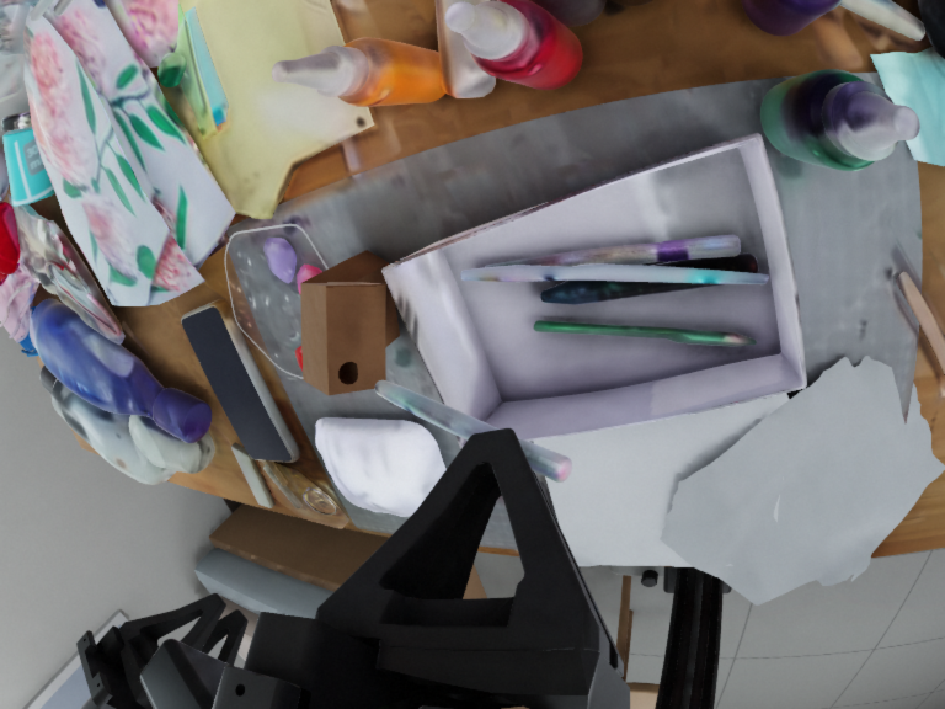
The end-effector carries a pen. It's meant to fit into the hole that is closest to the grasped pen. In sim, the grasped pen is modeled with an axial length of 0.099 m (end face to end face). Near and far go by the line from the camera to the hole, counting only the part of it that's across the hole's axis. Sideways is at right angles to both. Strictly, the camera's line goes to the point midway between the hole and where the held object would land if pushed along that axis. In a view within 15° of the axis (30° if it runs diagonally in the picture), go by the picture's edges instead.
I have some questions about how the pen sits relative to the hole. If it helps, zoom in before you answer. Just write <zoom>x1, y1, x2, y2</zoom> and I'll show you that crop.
<zoom>320, 300, 450, 430</zoom>
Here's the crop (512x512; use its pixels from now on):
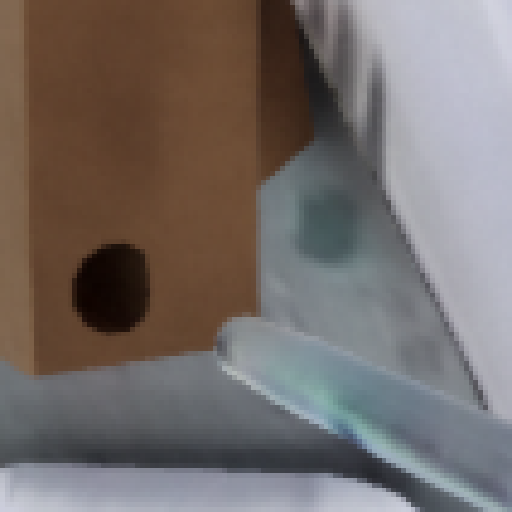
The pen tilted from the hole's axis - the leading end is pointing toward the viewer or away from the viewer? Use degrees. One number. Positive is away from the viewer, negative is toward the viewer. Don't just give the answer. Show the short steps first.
Leading end at (233, 341)
30 mm back along its center line: (398, 420)
If it were straight, that would be at (380, 408)
The difference has a component of 22.6 px away from the viewer
At about 8.16 px/mm, that's 22.6 / 8.16 = 2.8 mm
Its rear end leans asin(2.8 / 30) = 5° that way, so its leading end points toward the viewer
Final answer: -5
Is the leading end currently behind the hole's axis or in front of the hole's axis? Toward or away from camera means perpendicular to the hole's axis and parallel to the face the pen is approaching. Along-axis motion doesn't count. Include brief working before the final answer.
Leading end at (233, 341), hole at (115, 288)
Gap along the axis ≈ 24.7 mm
Pushed straight in, it lands at (137, 295)
Its miss has a component of 22.6 px away from the viewer
Scale that way ≈ 7.24 px/mm
Offset = 22.6 / 7.24 = 3.1 mm
Final answer: Behind
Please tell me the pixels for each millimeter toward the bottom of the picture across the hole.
8.3
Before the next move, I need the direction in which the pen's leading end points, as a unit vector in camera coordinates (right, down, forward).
[-0.69, -0.21, 0.69]
